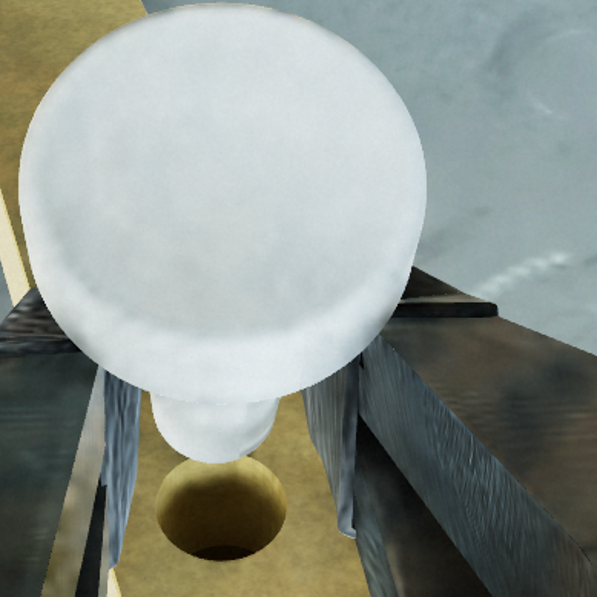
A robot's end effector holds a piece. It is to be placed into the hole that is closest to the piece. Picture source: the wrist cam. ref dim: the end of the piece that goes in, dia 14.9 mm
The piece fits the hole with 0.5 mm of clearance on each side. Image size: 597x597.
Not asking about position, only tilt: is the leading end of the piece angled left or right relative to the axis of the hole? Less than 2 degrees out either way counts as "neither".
neither

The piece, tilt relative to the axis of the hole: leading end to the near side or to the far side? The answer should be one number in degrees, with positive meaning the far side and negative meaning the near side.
21

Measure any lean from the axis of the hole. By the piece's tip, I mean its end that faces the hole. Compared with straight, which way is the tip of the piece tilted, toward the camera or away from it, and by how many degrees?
Away from the camera, 21°

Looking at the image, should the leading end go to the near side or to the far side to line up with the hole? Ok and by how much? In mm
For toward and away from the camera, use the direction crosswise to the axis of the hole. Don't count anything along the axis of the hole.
Far side, 0.4 mm

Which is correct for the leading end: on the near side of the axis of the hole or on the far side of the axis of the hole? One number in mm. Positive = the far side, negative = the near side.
-0.4
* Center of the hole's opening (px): [220, 504]
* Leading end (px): [214, 403]
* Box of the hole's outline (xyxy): [155, 452, 286, 561]
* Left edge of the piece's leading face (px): [152, 405]
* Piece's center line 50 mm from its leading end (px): [220, 196]
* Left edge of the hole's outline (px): [155, 506]
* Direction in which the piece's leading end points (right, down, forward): [0.03, 0.47, 0.88]
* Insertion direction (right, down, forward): [0.06, 0.75, 0.66]
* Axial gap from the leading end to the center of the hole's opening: 19.3 mm
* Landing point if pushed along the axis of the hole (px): [218, 507]
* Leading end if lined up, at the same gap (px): [216, 401]
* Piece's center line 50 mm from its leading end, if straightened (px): [198, 38]
